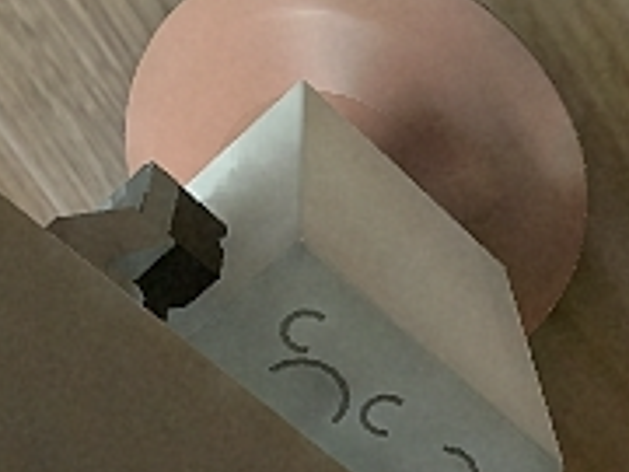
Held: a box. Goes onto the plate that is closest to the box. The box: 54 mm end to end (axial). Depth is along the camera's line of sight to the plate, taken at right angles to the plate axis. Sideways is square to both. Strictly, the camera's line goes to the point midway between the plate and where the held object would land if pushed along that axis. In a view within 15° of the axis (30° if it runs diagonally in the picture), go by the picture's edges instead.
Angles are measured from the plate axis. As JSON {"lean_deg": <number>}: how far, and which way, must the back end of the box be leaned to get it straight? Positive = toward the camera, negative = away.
{"lean_deg": -10}

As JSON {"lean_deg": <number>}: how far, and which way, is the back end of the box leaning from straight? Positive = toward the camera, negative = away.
{"lean_deg": 10}

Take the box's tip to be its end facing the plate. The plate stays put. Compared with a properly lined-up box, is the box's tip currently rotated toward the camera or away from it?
The tip is rotated 10° away from the camera.

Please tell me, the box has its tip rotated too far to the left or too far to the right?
Too far to the left.

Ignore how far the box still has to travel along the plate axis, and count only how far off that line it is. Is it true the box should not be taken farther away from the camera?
No

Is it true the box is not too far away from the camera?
Yes

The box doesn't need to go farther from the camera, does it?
Yes, it does.

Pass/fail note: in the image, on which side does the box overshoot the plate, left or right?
Right

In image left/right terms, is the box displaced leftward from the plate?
No

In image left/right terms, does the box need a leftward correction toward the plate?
Yes
